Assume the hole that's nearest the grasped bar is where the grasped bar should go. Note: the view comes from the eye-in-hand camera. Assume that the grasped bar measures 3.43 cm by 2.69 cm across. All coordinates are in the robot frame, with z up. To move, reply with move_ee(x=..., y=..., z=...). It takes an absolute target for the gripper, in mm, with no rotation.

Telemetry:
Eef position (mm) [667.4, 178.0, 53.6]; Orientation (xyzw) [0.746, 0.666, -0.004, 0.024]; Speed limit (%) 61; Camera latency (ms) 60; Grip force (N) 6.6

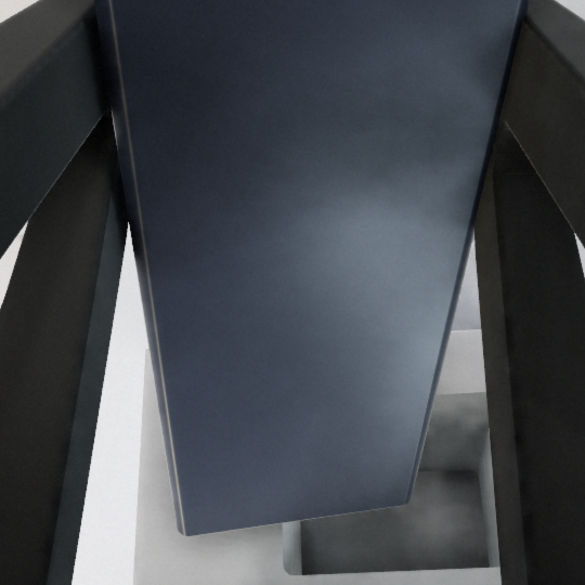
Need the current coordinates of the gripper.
[667.4, 178.0, 53.6]
